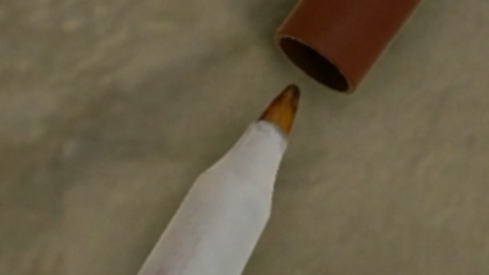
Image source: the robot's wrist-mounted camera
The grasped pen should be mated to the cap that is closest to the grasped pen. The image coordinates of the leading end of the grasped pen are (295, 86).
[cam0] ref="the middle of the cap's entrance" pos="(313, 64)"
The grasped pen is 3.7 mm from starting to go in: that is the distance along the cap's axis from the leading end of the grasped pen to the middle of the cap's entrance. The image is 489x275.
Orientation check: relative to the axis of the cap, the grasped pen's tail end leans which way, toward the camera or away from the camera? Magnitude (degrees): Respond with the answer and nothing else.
toward, 24 degrees

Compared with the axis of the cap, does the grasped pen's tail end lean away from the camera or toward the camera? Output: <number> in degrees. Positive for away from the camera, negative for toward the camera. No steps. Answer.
-24

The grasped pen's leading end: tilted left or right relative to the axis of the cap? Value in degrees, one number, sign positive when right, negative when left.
-6

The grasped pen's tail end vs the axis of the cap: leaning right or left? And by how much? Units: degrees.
right, 6 degrees

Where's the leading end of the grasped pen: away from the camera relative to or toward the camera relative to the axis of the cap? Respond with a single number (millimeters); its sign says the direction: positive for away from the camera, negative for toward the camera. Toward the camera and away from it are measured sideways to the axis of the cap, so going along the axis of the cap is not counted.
-1.8

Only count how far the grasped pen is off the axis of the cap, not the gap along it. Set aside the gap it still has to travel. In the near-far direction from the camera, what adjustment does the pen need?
Move it farther from the camera.

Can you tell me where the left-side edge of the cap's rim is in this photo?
(279, 38)

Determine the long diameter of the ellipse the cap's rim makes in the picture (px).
85 px

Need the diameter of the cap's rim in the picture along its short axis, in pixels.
24 px

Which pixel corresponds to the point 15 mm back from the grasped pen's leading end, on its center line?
(236, 191)

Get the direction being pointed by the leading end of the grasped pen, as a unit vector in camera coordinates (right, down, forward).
[0.36, -0.62, 0.70]

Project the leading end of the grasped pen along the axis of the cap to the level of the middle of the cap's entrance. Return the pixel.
(315, 60)
